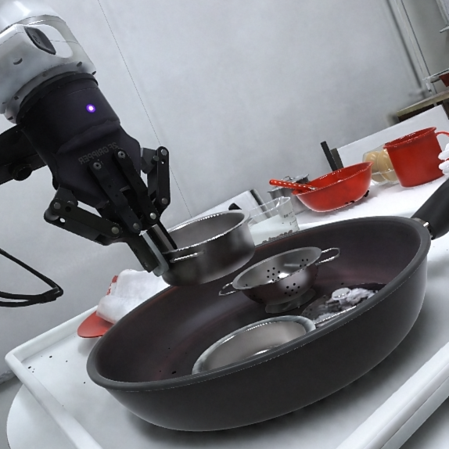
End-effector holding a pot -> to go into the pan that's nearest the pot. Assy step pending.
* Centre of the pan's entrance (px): (248, 284)
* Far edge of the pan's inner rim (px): (232, 255)
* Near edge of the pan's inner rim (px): (281, 343)
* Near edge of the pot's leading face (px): (214, 281)
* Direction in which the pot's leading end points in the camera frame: [0.33, 0.93, 0.18]
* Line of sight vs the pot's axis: 73°
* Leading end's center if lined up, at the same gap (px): (236, 258)
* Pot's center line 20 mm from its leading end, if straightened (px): (201, 246)
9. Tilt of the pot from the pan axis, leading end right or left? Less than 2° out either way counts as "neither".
Left
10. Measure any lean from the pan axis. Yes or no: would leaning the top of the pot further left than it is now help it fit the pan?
yes
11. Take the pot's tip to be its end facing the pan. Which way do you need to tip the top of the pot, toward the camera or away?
away
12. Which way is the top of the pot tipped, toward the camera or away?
toward
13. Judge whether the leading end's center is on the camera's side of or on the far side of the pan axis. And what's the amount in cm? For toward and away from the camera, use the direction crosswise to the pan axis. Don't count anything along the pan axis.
Can't tell exactly from this view: somewhere between 0.6 cm to the far side and 2.0 cm to the far side. I'd look again from closer, or from another side.
